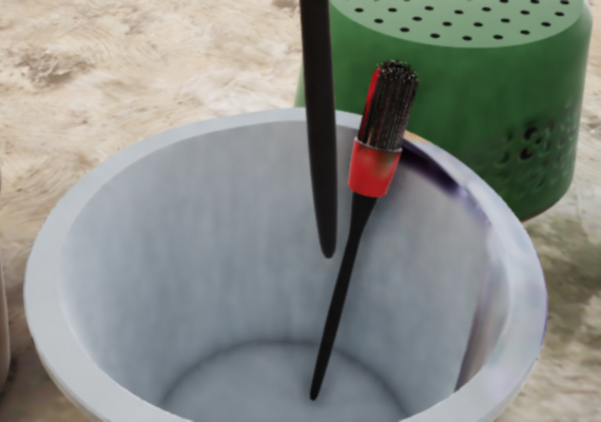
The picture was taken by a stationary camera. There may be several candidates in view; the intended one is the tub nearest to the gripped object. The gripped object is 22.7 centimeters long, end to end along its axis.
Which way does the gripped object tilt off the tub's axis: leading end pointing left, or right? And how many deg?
5° right
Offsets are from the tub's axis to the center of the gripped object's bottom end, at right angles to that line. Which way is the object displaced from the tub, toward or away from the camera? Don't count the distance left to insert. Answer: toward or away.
toward
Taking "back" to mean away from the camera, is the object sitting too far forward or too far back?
too far forward
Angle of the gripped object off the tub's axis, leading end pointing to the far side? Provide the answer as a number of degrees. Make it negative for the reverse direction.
-3
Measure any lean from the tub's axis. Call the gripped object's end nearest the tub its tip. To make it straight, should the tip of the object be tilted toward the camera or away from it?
The tip should be tilted 3° away from the camera.
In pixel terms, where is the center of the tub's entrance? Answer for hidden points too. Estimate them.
(287, 251)
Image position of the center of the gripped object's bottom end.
(328, 255)
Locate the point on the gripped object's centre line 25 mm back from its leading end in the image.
(326, 205)
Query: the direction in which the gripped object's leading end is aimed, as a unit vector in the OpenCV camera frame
[0.09, 0.81, 0.58]
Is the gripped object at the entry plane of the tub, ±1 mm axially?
no
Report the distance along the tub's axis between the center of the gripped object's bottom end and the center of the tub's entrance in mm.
18 mm
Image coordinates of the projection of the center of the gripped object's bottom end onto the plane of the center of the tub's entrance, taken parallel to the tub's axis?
(326, 286)
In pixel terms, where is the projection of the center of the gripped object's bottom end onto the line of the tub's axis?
(288, 221)
